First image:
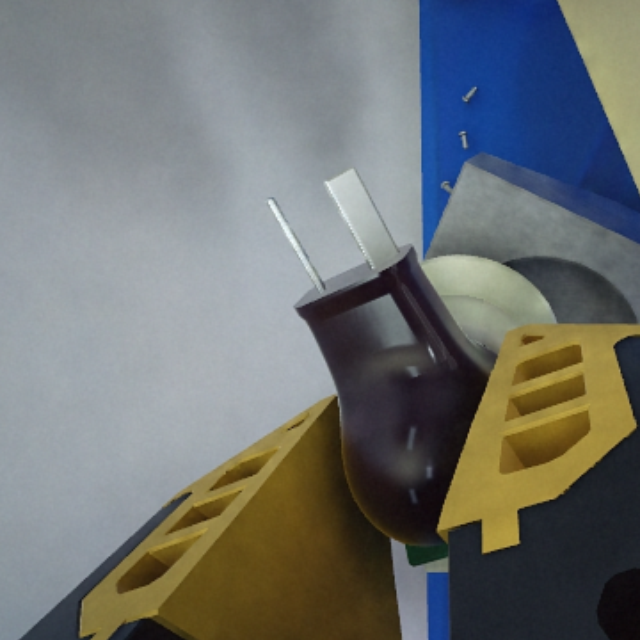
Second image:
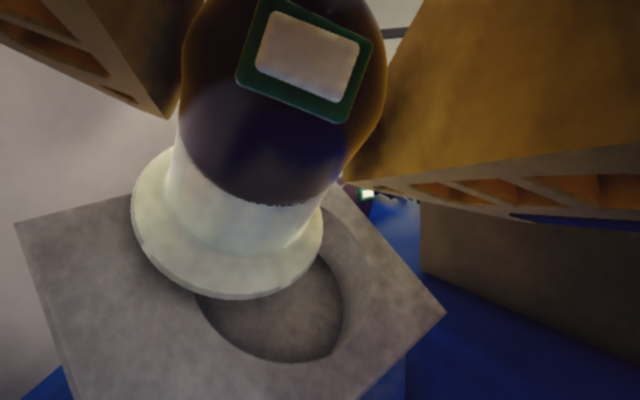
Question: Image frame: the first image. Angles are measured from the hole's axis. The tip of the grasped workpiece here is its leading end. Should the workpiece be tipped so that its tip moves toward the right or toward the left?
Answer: Its tip should move toward the right.
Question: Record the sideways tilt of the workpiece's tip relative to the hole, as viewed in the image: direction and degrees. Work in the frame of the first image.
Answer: Left, 5°
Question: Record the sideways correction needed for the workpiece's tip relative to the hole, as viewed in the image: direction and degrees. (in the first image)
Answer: Right, 5°
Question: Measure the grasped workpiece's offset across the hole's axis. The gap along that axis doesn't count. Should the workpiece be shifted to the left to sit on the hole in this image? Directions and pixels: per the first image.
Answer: No
